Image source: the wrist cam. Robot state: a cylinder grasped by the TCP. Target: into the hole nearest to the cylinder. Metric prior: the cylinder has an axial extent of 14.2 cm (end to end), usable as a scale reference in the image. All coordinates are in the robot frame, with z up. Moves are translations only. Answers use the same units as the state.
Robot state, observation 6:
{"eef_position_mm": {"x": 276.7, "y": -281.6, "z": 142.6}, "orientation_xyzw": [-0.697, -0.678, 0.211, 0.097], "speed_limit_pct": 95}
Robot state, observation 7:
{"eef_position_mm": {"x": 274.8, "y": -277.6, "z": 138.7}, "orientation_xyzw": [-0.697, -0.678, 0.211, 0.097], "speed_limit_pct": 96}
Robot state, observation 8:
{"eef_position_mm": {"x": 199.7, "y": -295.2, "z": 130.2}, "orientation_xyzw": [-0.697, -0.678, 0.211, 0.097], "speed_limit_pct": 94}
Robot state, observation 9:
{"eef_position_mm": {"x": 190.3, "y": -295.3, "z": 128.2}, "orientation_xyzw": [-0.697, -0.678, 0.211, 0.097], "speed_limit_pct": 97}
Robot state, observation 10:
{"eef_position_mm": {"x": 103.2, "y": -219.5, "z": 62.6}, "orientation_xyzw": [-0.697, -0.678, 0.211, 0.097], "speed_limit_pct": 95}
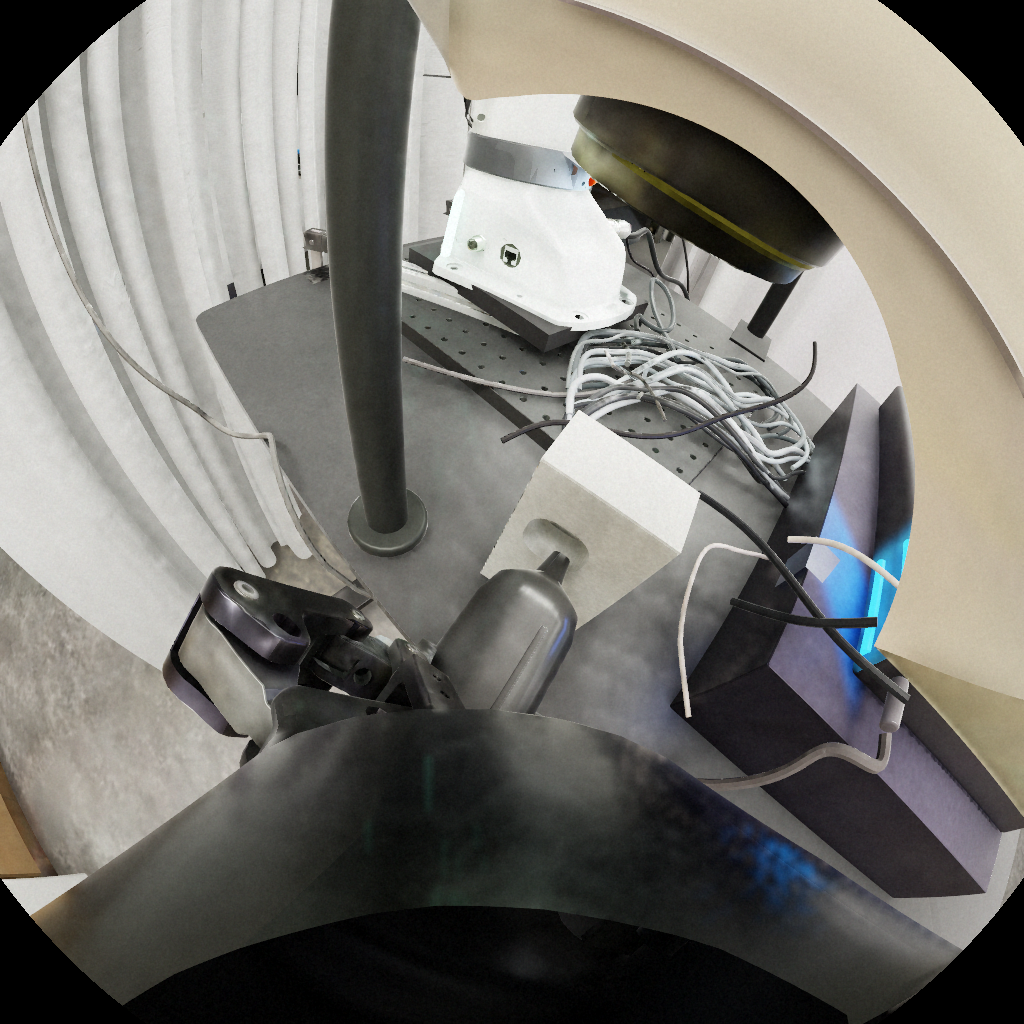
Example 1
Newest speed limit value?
95%

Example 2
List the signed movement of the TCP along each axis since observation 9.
{"x": -87.1, "y": 75.8, "z": -65.6}

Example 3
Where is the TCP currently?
{"x": 103.2, "y": -219.5, "z": 62.6}

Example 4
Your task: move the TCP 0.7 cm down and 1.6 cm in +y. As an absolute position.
{"x": 103.2, "y": -203.5, "z": 55.6}
